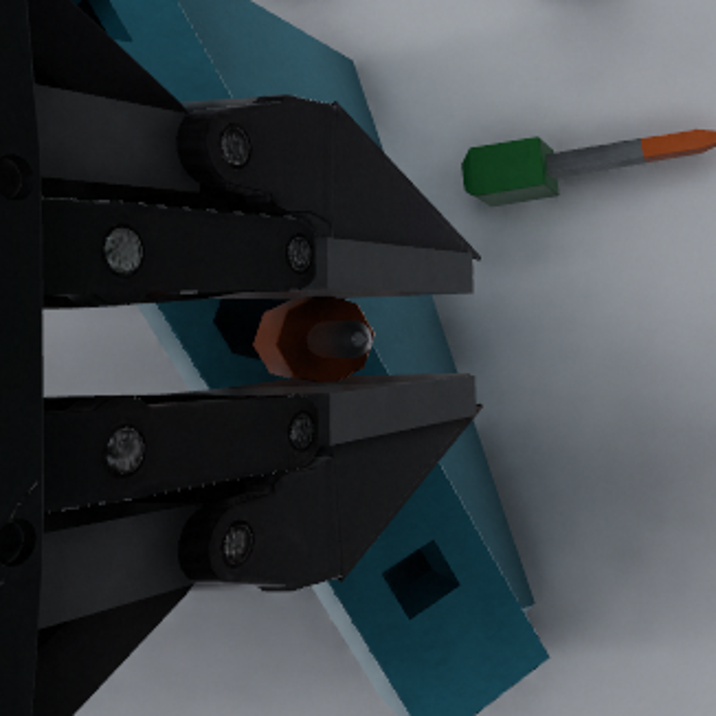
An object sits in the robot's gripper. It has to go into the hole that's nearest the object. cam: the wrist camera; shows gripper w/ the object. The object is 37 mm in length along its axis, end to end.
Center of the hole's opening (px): (266, 316)
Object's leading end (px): (300, 339)

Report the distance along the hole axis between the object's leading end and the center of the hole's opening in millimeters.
Can't tell exactly from nearly end-on: about 0 to 21 mm. A side view would help.
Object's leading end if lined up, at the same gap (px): (285, 314)
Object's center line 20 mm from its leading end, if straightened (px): (329, 339)
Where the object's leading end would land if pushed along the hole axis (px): (280, 339)

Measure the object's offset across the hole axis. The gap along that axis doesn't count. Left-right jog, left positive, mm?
2 mm

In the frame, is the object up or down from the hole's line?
It's down from the line in the frame.

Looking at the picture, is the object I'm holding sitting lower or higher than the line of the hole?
lower

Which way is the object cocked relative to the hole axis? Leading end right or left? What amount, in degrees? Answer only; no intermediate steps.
0 degrees
